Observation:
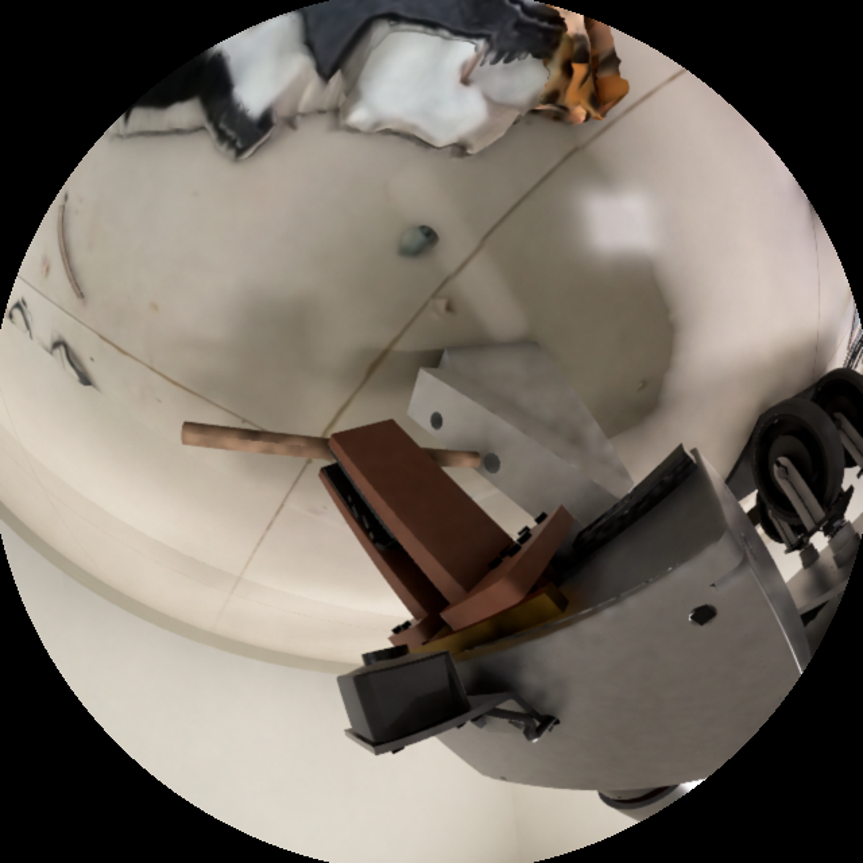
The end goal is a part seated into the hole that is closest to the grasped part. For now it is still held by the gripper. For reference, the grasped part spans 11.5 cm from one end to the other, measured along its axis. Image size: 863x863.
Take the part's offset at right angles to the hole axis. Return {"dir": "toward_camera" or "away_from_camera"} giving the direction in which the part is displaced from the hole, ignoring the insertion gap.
{"dir": "away_from_camera"}
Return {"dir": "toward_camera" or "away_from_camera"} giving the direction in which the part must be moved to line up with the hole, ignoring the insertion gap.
{"dir": "toward_camera"}
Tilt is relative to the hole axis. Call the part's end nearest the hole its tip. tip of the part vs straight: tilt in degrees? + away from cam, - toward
-8.1°
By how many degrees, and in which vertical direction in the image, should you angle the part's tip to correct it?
12.6° up
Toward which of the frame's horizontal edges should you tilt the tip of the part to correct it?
Toward the top edge
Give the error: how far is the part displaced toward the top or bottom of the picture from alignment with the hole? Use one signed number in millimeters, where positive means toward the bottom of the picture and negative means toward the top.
-3 mm
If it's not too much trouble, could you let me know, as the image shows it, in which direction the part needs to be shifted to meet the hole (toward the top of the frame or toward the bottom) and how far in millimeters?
Toward the bottom of the frame, 3 mm
